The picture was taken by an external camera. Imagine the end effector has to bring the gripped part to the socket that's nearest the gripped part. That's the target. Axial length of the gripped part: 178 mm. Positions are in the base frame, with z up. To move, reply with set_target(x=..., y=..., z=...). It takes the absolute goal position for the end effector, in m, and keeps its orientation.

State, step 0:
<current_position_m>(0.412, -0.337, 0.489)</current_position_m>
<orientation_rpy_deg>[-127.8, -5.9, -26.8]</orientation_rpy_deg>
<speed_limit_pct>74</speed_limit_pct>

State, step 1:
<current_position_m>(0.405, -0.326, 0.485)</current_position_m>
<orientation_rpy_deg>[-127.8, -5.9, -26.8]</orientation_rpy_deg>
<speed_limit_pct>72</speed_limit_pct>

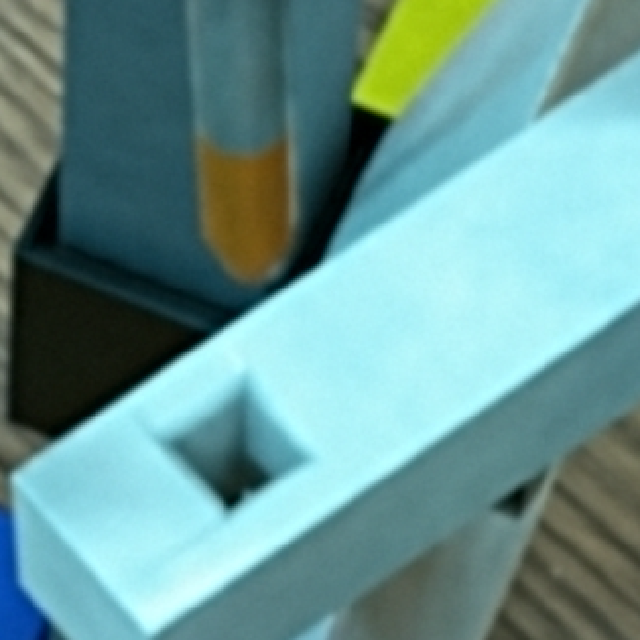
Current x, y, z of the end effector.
(0.405, -0.326, 0.485)

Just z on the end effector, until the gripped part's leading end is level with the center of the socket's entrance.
set_target(x=0.405, y=-0.326, z=0.457)

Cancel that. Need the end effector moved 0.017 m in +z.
set_target(x=0.405, y=-0.326, z=0.502)

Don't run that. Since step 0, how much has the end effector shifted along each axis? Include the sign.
(-0.007, 0.011, -0.004)
